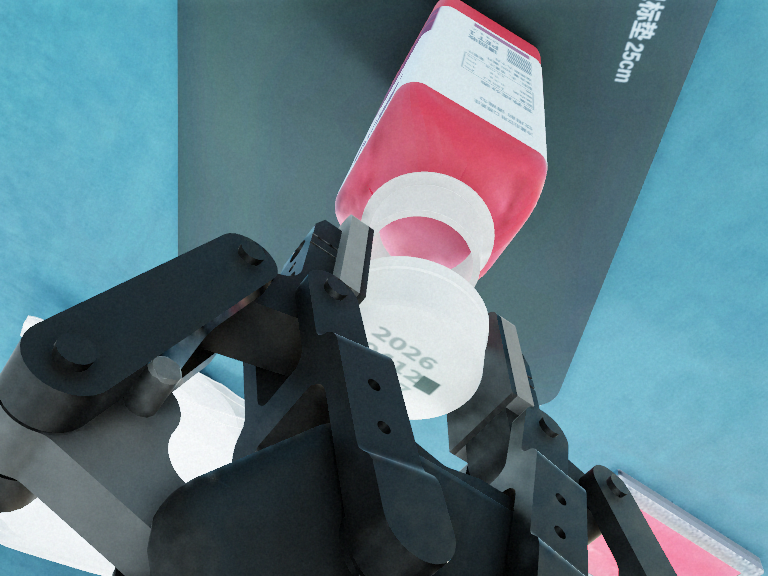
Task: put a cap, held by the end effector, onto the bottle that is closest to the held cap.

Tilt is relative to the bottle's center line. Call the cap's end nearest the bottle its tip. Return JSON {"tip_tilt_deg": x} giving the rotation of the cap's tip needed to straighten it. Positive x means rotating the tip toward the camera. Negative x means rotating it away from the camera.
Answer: {"tip_tilt_deg": -7}

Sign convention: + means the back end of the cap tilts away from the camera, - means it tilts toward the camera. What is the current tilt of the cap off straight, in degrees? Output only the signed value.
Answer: +7

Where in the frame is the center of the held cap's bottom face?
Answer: (408, 318)

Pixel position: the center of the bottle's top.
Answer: (419, 264)

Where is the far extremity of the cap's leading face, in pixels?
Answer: (396, 371)

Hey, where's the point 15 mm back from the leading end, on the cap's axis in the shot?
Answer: (399, 361)

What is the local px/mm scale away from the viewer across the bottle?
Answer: 3.0

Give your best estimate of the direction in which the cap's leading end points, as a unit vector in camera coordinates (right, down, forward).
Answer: [0.18, -0.64, 0.75]

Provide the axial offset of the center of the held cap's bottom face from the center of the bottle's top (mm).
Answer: 26.1 mm

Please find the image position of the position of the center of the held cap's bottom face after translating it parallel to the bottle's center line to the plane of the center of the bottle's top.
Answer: (420, 264)
